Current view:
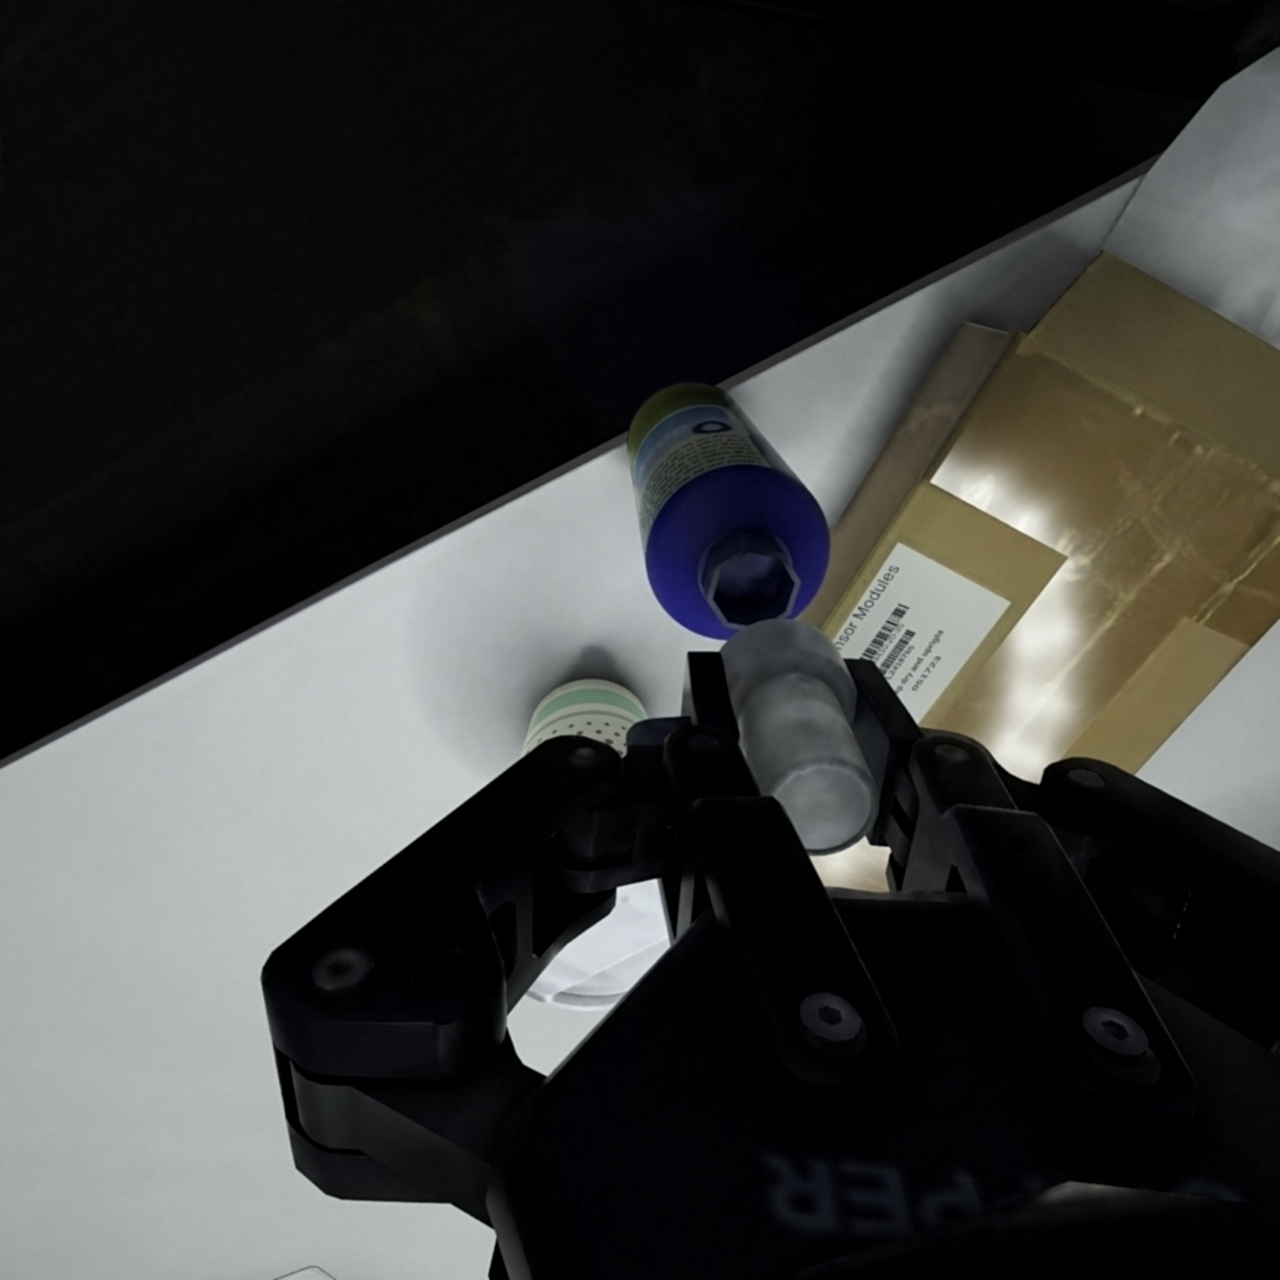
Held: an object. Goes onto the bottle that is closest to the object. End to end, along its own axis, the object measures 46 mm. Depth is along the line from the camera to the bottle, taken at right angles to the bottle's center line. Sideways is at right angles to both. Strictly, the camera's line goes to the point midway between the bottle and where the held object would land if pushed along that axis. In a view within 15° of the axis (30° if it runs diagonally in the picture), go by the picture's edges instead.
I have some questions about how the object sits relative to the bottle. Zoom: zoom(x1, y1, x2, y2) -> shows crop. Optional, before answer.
zoom(520, 440, 990, 910)
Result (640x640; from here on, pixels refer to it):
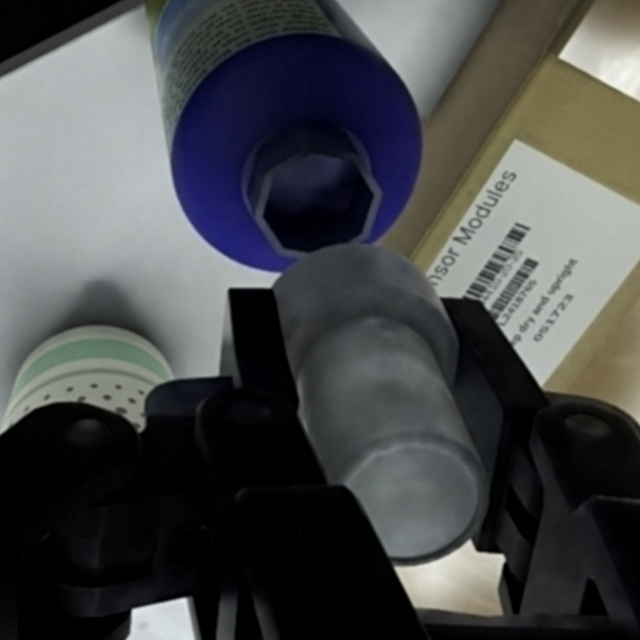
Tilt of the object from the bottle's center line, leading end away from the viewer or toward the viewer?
Away
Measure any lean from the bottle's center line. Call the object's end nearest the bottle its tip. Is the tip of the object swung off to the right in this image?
Yes.
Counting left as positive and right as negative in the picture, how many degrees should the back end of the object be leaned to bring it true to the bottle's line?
-1.5°
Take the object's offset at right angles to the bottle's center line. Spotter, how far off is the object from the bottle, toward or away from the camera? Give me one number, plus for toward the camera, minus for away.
-4.6 mm
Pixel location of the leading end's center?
[348, 327]
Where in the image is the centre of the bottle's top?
[318, 206]
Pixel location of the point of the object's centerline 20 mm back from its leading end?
[371, 393]
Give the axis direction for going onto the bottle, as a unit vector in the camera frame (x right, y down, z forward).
[-0.06, -0.46, 0.89]
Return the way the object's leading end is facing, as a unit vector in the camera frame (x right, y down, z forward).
[-0.01, -0.41, 0.91]
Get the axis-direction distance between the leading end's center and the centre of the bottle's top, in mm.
33.7 mm
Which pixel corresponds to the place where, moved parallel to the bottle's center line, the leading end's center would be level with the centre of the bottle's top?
[309, 234]
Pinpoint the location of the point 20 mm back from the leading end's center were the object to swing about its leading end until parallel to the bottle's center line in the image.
[379, 400]
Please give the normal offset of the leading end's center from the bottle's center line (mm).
5.8 mm
